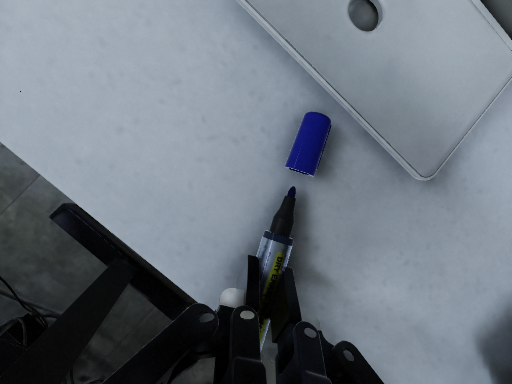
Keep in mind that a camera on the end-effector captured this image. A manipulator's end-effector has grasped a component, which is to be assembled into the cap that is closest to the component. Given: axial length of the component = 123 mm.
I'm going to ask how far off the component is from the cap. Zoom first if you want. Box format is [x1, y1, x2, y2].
[230, 140, 330, 240]
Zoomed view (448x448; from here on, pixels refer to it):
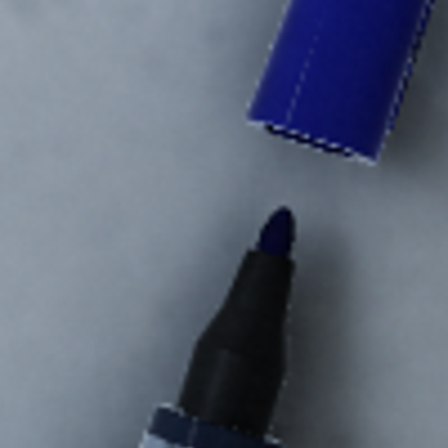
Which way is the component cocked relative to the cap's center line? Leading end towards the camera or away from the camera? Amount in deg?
away, 7 degrees
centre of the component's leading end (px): x=286, y=206
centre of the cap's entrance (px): x=309, y=141
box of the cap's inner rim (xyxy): [261, 125, 358, 158]
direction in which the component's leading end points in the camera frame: [0.30, -0.95, 0.09]
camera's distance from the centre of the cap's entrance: 16.7 cm
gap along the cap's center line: 9 mm
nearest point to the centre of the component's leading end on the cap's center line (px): x=287, y=206
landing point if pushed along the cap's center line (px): x=308, y=142
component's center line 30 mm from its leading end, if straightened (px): x=213, y=415
